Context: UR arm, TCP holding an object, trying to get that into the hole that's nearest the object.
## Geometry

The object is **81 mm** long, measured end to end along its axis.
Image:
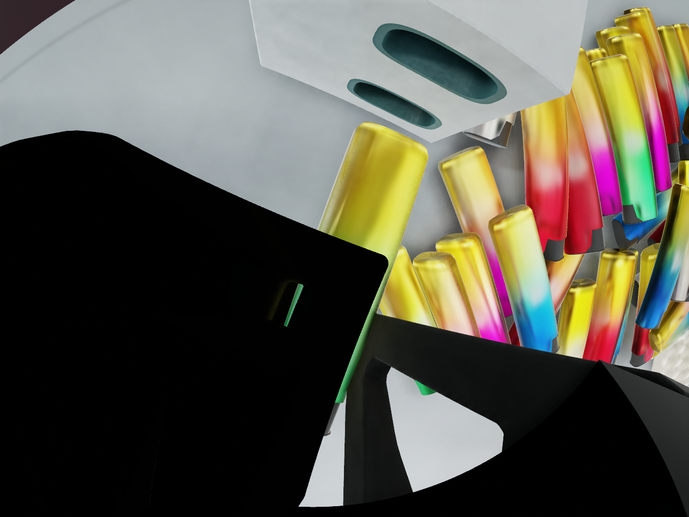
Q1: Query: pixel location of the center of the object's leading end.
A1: (393, 136)
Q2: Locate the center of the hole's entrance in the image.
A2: (394, 105)
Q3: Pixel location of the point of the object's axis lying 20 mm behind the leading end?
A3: (370, 205)
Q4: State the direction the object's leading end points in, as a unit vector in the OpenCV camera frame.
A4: [0.33, -0.94, 0.04]
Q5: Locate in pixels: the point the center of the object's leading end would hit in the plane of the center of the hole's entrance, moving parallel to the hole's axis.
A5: (406, 107)
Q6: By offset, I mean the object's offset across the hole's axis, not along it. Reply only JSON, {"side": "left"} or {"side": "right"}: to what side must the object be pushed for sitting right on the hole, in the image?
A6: {"side": "left"}
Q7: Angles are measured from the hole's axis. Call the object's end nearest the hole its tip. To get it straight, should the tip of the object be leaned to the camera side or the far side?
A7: Lean it 7° to the camera side.
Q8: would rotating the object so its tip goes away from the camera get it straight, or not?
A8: no
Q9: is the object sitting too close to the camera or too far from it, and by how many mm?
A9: too close to the camera, 1.7 mm
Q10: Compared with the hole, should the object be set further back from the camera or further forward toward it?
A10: Further back
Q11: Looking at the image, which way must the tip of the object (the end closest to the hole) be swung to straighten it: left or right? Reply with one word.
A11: right
